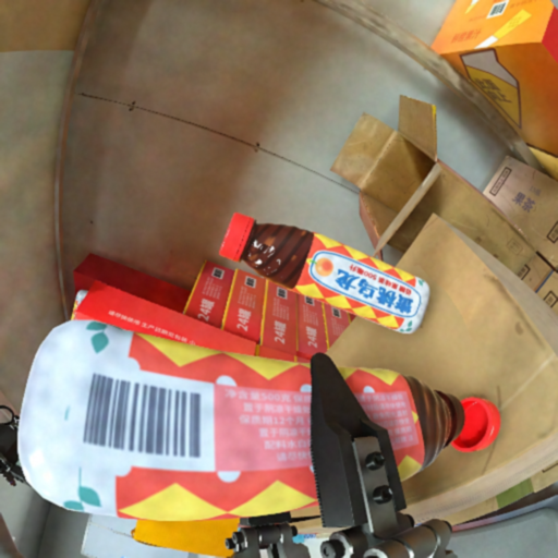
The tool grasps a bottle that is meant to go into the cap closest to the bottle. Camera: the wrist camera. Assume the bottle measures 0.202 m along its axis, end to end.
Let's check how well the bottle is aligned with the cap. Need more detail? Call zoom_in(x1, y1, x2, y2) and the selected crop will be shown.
zoom_in(240, 260, 510, 530)
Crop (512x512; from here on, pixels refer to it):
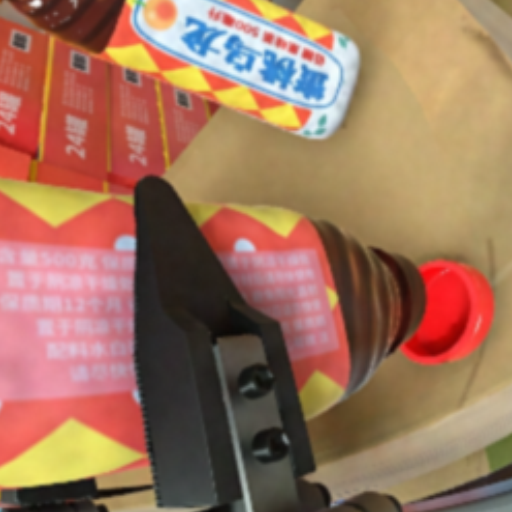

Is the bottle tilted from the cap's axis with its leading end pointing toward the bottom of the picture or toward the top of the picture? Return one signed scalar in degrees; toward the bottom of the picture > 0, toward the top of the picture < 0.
-10

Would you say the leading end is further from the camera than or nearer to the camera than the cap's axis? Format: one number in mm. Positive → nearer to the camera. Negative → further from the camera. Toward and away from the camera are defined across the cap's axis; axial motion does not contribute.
-0.5

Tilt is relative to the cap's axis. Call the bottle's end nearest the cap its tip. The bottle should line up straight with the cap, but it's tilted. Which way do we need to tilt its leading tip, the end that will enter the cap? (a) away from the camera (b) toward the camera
b

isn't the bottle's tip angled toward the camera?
no
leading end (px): (383, 300)
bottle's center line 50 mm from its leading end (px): (288, 320)
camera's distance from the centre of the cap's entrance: 22.2 cm
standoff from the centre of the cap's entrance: 31.8 mm
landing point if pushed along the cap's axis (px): (432, 304)
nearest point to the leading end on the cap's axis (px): (383, 309)
